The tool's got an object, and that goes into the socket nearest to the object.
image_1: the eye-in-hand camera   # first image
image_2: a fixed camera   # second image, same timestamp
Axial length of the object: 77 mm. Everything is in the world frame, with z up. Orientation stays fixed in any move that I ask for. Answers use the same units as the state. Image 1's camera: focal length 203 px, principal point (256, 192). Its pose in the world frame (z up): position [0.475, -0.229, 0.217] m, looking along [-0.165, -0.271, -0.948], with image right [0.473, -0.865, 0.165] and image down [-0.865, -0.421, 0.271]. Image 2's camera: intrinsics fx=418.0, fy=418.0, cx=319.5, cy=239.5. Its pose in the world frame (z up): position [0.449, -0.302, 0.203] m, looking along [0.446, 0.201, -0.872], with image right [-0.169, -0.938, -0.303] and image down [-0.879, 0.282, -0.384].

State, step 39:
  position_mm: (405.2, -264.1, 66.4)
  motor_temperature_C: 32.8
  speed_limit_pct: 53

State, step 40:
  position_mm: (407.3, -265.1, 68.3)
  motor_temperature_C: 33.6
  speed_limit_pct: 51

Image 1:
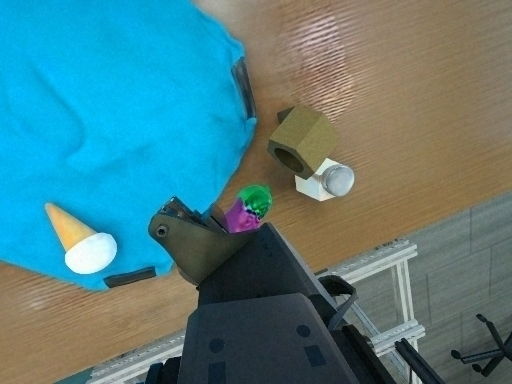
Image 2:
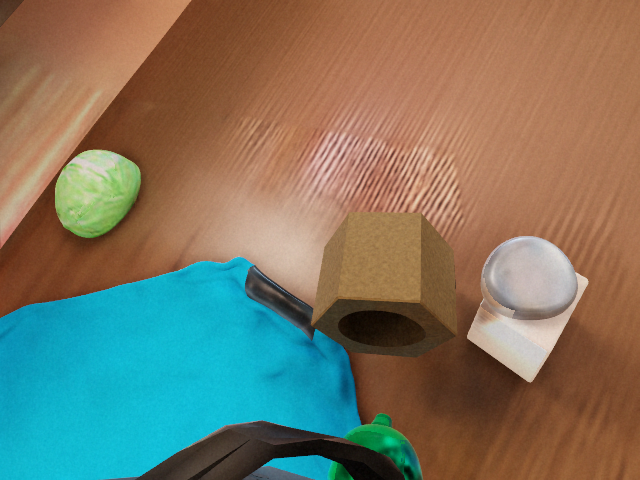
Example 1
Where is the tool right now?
(407.3, -265.1, 68.3)
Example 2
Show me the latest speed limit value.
51%
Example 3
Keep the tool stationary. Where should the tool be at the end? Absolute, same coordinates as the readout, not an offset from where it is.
(407.3, -265.1, 68.3)
